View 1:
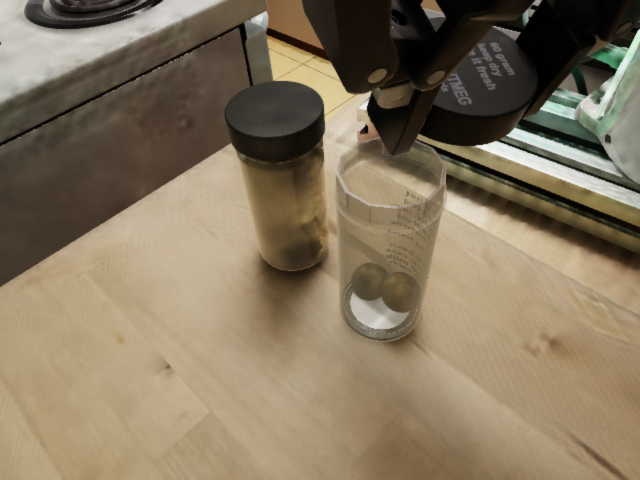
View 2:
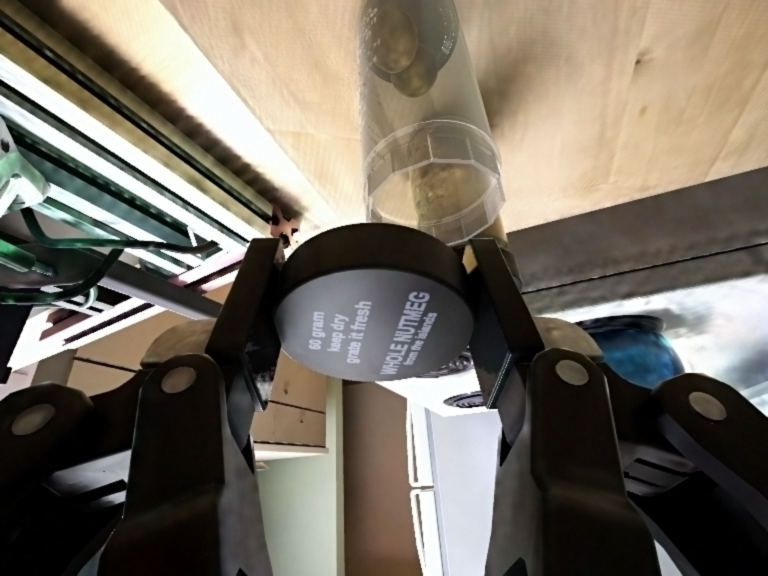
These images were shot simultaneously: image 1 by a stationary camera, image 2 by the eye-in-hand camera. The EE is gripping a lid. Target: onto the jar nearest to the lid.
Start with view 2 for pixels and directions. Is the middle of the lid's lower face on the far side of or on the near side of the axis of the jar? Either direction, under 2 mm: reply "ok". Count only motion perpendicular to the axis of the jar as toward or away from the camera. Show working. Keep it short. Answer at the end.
View 2: leading end at x=375, y=294, jar at x=434, y=211
View 1: leading end at x=451, y=93, jar at x=390, y=169
Let g be the gap along the axis, d the offset away from view 2's camera, and s the offset to the right in view 2
s ≈ -20.1 mm
In view 2 it looks 18.8 mm out along the axis: 0.79 g + 0.61 d + 0.06 s = 18.8
In view 1 it looks 19.7 mm across the axis (right is positive): -0.63 d - 0.77 s = 19.7
Solving: g = 30.5 mm, d = -6.7 mm
Answer: Near side
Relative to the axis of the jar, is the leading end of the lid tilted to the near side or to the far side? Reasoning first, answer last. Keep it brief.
Leading end at x=375, y=294
10 mm back along its center line: x=374, y=325
If it were straight, that would be at x=377, y=329
The difference has a component of 3.4 px to the near side
At about 1.5 px/mm, that's 3.4 / 1.5 = 2.3 mm
Its rear end leans asin(2.3 / 10) = 13° that way, so its leading end points to the far side
Answer: Far side
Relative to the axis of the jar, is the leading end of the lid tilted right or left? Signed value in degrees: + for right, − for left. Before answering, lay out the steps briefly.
Leading end at x=375, y=294
10 mm back along its center line: x=374, y=325
If it were straight, that would be at x=377, y=329
The difference has a component of 1.0 px left
At about 3.91 px/mm, that's 1.0 / 3.91 = 0.3 mm
Its rear end leans asin(0.3 / 10) = 2° that way, so its leading end points right
Answer: 2
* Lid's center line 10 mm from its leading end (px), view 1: x=460, y=70
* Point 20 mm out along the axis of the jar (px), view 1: x=393, y=128
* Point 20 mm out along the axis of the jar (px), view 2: x=443, y=264
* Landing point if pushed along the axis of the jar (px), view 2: x=369, y=205
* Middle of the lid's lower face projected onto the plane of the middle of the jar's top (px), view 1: x=440, y=159
